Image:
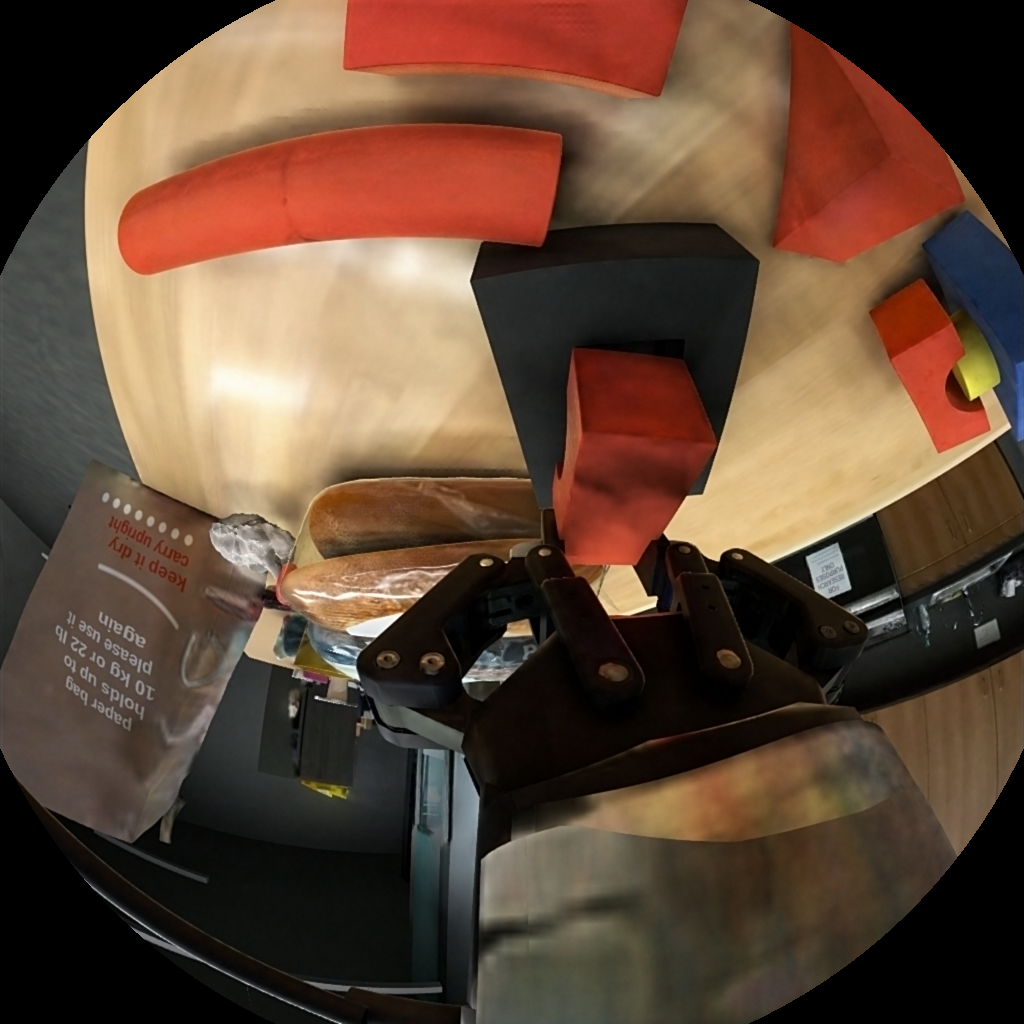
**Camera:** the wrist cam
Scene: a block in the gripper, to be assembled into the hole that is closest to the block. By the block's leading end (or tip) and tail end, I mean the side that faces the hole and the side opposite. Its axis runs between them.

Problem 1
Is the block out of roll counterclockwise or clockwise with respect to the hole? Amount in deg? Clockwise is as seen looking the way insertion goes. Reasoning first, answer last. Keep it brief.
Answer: Across its leading end, its midline runs from (561, 429) to (654, 435)
Matched to the hole, that would run from (561, 436) to (655, 428)
So it's rolled about 12° clockwise
Answer: 12 deg clockwise
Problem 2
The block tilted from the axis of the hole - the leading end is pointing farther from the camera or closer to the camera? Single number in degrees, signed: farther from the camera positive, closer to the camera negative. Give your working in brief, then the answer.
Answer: If it were straight, the block would be seen about 48° from end-on
It's seen about 47° from end-on
Its tail end leans 48 - 47 = 1° closer to the camera, so its leading end points farther from the camera
Answer: 1
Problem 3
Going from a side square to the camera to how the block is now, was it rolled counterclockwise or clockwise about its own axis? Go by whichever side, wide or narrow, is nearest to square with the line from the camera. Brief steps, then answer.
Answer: Across its leading end, its midline runs from (561, 429) to (654, 435)
Square to the camera, that would run from (561, 439) to (656, 425)
So it's rolled about 17° clockwise
Answer: clockwise
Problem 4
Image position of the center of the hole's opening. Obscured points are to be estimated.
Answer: (629, 421)
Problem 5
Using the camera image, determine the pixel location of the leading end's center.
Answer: (608, 432)
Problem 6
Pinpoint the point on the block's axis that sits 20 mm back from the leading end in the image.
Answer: (615, 473)
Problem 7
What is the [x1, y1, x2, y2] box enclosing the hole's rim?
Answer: [573, 338, 685, 481]
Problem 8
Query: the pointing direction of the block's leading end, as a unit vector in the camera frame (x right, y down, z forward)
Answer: [0.04, -0.85, 0.53]
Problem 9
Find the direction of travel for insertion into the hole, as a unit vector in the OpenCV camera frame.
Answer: [0.03, -0.85, 0.52]
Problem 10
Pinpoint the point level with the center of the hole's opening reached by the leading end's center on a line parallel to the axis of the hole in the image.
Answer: (606, 420)
